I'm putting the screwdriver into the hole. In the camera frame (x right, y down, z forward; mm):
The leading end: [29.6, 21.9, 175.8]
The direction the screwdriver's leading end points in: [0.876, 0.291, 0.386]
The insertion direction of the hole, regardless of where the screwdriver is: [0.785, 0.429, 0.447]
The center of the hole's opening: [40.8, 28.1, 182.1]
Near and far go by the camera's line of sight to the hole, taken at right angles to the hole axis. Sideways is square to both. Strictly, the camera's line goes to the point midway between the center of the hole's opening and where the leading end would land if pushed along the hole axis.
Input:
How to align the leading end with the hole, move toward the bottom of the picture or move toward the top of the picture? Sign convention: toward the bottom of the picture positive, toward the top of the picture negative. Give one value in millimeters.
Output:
0.0
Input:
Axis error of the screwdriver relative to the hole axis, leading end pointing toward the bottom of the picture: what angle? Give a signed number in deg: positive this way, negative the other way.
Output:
-9
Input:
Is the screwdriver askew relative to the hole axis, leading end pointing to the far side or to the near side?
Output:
Near side
